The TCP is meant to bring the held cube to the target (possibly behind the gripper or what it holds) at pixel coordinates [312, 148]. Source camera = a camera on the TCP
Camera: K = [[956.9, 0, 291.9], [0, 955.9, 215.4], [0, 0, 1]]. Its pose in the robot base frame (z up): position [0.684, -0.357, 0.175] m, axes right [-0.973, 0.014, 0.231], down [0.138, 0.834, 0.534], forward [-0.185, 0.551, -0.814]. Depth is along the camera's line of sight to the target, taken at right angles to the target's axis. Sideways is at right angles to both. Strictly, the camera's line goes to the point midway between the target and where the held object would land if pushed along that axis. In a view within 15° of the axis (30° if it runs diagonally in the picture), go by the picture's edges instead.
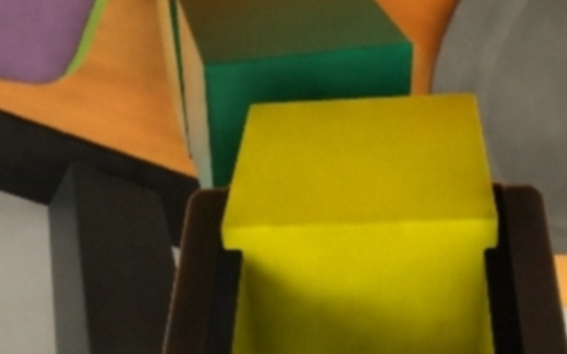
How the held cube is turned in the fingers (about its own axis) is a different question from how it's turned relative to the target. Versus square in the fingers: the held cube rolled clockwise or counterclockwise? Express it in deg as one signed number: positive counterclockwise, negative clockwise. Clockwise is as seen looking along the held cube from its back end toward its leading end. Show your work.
Across its leading end, its midline runs from [261, 197] to [473, 190]
Square in the fingers, that would run from [261, 196] to [473, 192]
So it's rolled about 1° counterclockwise
Answer: 1

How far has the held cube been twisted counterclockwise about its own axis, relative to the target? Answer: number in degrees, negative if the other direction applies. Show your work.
Across its leading end, its midline runs from [261, 197] to [473, 190]
Matched to the target, that would run from [261, 191] to [472, 197]
So it's rolled about 4° counterclockwise
Answer: 4

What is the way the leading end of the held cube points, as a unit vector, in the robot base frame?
[-0.30, -0.01, -0.95]

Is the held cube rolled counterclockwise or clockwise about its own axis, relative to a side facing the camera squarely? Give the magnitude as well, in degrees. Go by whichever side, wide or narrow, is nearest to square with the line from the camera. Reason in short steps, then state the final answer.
Across its leading end, its midline runs from [261, 197] to [473, 190]
Square to the camera, that would run from [261, 192] to [472, 196]
So it's rolled about 3° counterclockwise
Answer: 3 deg counterclockwise

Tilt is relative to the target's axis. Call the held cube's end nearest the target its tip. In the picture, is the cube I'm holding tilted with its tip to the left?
No

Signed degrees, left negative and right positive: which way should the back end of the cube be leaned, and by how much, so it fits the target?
+16°

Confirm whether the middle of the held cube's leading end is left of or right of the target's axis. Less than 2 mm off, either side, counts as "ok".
Right

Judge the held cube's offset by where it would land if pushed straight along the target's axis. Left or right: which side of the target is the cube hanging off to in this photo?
right

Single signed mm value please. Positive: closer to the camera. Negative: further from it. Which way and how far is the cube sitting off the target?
-4.2

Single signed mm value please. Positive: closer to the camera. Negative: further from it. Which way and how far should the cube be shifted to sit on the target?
4.2

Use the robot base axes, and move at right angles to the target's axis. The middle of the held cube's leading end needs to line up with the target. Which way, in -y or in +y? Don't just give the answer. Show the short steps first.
Move right ≈ -3.5 mm, along [-0.91, -0.42, 0.00]
Move away from the camera ≈ -4.2 mm, along [-0.42, 0.91, 0.00]
y: -3.5 × -0.42 + -4.2 × 0.91 = -2.4 mm
Answer: -y

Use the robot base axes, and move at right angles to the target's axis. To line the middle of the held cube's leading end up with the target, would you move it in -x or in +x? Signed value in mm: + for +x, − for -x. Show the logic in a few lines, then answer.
Move right ≈ -3.5 mm, along [-0.91, -0.42, 0.00]
Move away from the camera ≈ -4.2 mm, along [-0.42, 0.91, 0.00]
x: -3.5 × -0.91 + -4.2 × -0.42 = 4.9 mm
Answer: 4.9

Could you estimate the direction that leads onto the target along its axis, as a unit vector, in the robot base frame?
[0.00, 0.00, -1.00]

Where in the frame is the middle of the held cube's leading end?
[366, 194]

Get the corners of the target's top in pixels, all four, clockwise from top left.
[203, 65], [416, 42], [405, 218], [216, 246]

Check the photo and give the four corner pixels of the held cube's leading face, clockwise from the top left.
[249, 102], [475, 92], [471, 277], [272, 282]

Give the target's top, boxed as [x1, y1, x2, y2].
[203, 42, 416, 246]

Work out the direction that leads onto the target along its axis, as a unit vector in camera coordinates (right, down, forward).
[-0.23, -0.53, 0.81]

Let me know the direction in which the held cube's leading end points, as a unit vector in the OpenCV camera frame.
[0.07, -0.56, 0.83]

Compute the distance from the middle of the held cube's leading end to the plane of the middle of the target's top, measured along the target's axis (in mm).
10.4

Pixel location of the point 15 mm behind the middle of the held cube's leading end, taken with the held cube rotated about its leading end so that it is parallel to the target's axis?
[401, 256]

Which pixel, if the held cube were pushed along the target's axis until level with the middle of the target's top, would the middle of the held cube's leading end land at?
[345, 157]

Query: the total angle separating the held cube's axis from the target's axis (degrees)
18
